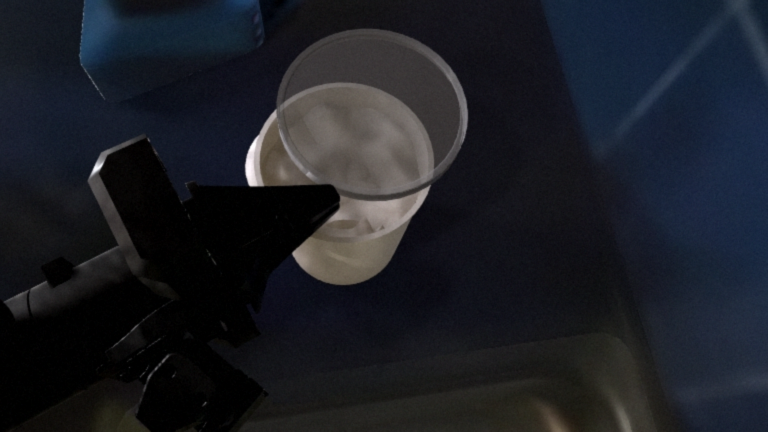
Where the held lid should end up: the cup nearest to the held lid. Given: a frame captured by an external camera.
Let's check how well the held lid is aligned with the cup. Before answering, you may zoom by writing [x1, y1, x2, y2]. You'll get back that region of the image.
[150, 0, 550, 400]
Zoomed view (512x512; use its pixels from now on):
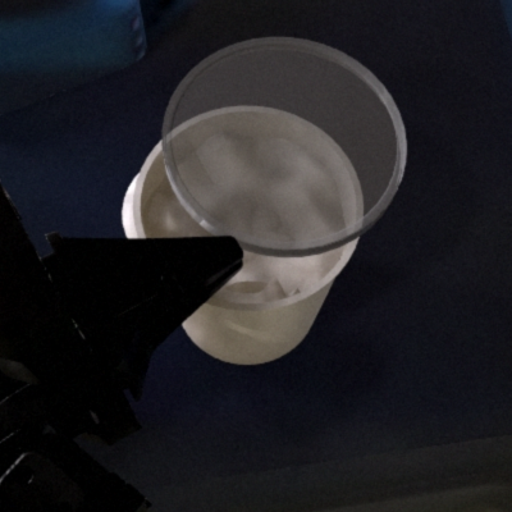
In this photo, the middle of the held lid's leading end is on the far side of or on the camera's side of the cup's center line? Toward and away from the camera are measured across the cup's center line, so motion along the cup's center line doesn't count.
Far side
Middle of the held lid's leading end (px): [284, 146]
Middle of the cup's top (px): [249, 202]
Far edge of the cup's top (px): [256, 105]
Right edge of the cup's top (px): [364, 210]
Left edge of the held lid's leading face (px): [163, 136]
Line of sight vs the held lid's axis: 31 degrees
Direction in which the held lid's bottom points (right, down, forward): [-0.09, 0.36, 0.93]
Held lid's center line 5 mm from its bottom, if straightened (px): [285, 141]
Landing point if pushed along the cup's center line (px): [282, 164]
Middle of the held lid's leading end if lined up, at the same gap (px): [249, 185]
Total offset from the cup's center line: 27.2 mm
